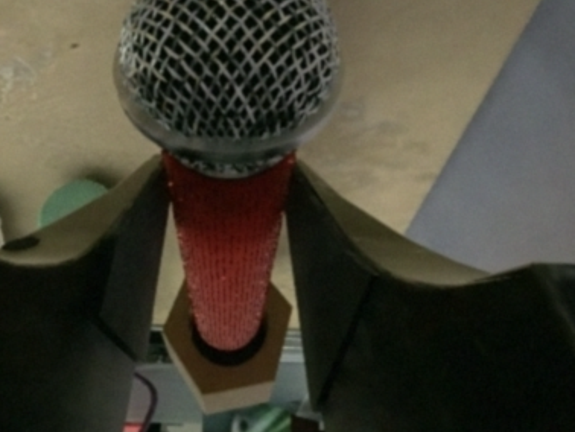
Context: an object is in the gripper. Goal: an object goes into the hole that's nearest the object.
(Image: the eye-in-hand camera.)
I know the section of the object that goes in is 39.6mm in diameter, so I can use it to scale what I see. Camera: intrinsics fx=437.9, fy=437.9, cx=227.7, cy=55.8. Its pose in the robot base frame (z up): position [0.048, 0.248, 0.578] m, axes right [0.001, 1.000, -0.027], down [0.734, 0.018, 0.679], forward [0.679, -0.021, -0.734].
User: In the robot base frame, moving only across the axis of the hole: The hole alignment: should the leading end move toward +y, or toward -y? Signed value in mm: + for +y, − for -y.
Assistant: 0.4

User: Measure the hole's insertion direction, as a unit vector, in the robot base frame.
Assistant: [1.00, 0.00, 0.00]

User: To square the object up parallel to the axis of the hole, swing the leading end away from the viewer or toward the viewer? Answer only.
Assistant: Toward

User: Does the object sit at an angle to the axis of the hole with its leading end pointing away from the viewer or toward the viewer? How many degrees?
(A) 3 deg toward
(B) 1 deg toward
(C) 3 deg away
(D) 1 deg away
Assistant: C

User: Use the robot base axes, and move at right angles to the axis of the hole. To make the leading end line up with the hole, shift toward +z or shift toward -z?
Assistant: +z

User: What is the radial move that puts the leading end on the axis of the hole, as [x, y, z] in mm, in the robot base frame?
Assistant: [0.0, 0.4, 3.0]

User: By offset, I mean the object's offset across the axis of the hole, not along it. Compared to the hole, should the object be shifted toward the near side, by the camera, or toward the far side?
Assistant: Toward the near side, 3.0 mm.

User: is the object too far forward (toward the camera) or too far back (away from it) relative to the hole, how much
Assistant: too far back, 3.0 mm

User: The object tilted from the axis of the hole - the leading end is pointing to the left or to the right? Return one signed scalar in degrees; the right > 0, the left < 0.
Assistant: 0

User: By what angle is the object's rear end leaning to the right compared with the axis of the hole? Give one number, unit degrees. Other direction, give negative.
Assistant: 0

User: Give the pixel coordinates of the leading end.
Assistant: (227, 311)

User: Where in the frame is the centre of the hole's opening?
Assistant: (228, 318)

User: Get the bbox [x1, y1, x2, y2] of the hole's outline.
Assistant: [188, 276, 268, 366]

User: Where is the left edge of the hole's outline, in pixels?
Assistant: (188, 318)

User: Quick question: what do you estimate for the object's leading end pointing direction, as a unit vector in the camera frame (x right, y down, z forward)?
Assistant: [0.00, 0.70, 0.71]

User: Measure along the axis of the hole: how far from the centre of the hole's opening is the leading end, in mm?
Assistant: Can't tell exactly at this size: probably 0 to 11 mm. A closer look would help.

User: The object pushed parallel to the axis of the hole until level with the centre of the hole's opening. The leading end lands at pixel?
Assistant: (227, 312)
